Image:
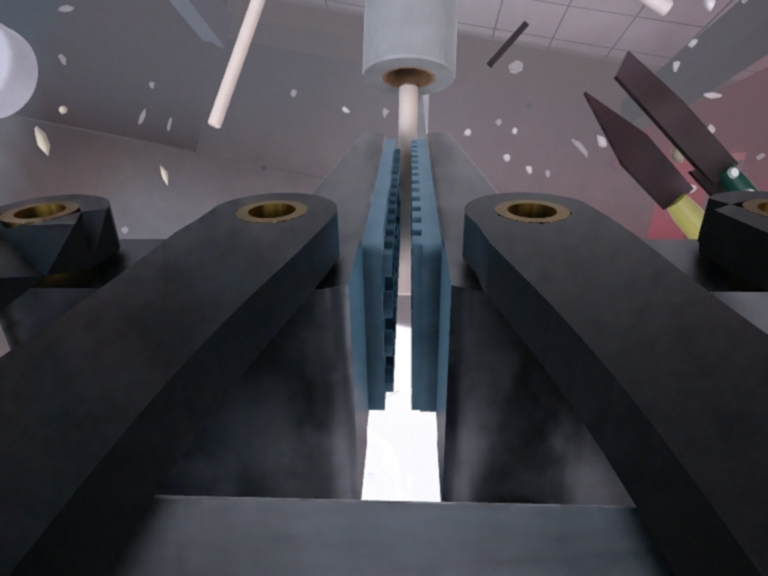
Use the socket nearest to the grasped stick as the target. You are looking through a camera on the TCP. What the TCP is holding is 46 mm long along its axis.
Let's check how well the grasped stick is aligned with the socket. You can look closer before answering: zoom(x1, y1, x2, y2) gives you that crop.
zoom(310, 0, 520, 210)
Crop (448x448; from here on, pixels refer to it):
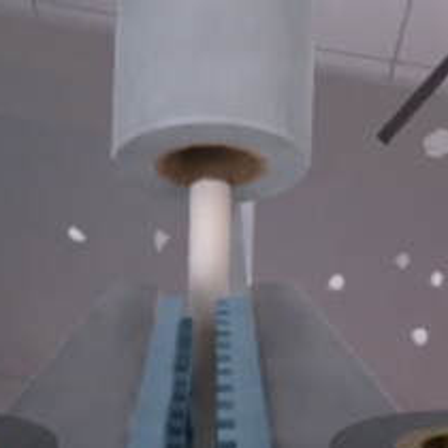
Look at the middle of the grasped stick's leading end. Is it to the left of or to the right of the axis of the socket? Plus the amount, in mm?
right, 0.1 mm
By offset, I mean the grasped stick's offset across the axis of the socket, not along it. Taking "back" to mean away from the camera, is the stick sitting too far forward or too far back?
too far back
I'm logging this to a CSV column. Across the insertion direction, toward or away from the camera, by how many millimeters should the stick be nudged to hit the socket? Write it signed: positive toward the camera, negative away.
3.5
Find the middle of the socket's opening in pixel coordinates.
x=210, y=167
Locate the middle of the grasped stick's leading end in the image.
x=210, y=183
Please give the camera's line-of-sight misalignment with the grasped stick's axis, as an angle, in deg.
69 degrees
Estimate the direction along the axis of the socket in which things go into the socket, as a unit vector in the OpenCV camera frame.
[0.03, -1.00, 0.02]
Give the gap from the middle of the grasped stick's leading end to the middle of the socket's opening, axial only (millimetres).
0.2 mm
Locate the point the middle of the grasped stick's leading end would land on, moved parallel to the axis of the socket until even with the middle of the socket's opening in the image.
x=210, y=181
